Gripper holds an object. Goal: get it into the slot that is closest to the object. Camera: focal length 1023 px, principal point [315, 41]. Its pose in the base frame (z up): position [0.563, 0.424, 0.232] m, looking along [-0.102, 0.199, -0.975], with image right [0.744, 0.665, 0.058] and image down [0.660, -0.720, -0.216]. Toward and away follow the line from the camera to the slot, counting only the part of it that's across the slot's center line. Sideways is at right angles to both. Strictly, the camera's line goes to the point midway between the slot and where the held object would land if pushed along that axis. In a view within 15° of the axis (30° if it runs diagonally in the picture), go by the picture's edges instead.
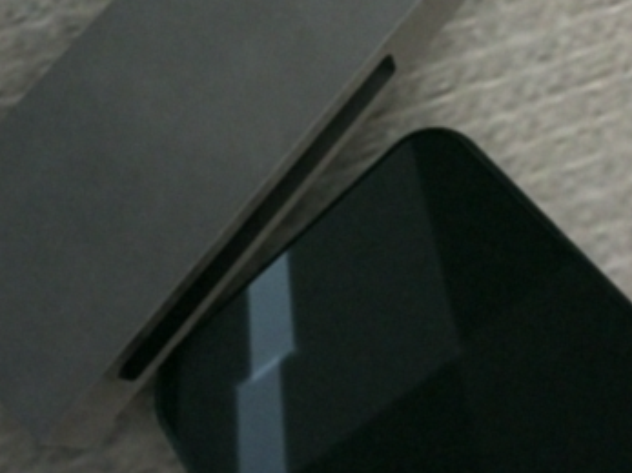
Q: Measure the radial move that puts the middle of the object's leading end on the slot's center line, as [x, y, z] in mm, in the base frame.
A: [0.5, 1.5, -1.7]
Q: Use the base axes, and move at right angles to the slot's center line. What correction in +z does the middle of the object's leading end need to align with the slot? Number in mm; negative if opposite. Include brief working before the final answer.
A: Move down in the image ≈ -1.4 mm, along [0.04, -1.00, -0.04]
Move away from the camera ≈ 1.8 mm, along [0.30, 0.05, -0.95]
z: -1.4 × -0.04 + 1.8 × -0.95 = -1.7 mm
So: -1.7
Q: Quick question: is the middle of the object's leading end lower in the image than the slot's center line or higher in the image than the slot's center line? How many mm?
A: 1.4 mm lower
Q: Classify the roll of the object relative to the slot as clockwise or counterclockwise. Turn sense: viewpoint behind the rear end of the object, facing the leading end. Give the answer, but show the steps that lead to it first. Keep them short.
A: Across its leading end, its midline runs from [162, 365] to [419, 128]
Matched to the slot, that would run from [153, 361] to [424, 135]
So it's rolled about 6° counterclockwise
So: counterclockwise
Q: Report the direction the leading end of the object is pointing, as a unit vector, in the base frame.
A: [-0.87, 0.18, -0.46]
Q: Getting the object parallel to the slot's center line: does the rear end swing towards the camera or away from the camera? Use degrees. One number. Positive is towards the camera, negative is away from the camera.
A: -11
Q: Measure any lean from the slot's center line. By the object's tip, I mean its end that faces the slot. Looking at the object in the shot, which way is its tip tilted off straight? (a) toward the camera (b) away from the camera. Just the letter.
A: b
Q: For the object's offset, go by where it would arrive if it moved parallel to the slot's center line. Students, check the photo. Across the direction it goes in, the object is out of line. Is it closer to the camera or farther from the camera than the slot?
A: Closer
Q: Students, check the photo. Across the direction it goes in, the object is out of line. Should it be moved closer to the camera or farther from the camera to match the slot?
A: Farther
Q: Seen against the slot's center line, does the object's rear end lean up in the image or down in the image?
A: down
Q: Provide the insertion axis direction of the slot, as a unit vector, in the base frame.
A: [-0.95, -0.02, -0.30]
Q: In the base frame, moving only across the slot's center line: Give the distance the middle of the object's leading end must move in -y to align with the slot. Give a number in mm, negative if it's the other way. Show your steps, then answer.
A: Move down in the image ≈ -1.4 mm, along [0.04, -1.00, -0.04]
Move away from the camera ≈ 1.8 mm, along [0.30, 0.05, -0.95]
y: -1.4 × -1.0 + 1.8 × 0.05 = 1.5 mm
So: -1.5
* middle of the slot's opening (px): [264, 214]
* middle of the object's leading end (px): [291, 246]
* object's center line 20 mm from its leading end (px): [353, 328]
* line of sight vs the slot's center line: 71 degrees
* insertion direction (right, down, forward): [-0.74, -0.55, 0.39]
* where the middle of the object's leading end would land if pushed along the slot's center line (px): [257, 217]
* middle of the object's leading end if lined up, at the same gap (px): [297, 242]
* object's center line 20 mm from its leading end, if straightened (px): [373, 316]
